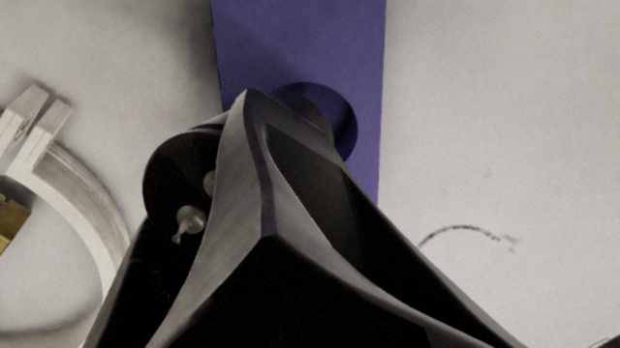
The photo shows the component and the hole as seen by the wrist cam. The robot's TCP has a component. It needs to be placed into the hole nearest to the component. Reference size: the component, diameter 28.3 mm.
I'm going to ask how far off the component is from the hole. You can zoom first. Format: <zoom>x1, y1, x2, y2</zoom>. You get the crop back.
<zoom>80, 20, 400, 340</zoom>
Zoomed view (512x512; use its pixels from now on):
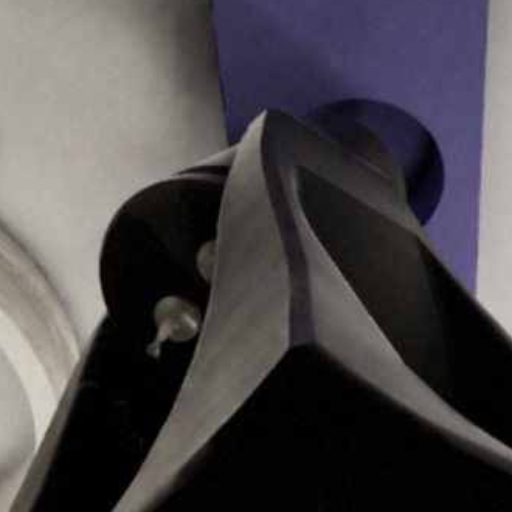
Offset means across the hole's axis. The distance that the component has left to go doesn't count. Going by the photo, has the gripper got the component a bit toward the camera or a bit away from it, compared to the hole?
A bit toward the camera, 2.9 mm.
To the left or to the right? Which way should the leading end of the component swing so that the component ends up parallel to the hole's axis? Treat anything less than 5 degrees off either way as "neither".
left
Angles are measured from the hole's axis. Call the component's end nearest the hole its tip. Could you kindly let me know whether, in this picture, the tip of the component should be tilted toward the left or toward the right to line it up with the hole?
The tip should be tilted toward the left.
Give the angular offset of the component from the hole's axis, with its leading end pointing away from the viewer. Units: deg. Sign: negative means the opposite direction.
13
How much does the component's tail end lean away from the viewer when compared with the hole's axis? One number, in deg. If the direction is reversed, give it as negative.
-13
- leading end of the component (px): (329, 192)
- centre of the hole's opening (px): (357, 180)
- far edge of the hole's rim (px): (357, 254)
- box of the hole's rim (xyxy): [269, 98, 444, 254]
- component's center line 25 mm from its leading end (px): (273, 235)
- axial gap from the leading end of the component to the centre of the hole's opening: 10.1 mm
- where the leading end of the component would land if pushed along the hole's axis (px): (329, 166)
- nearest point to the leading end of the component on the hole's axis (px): (358, 207)
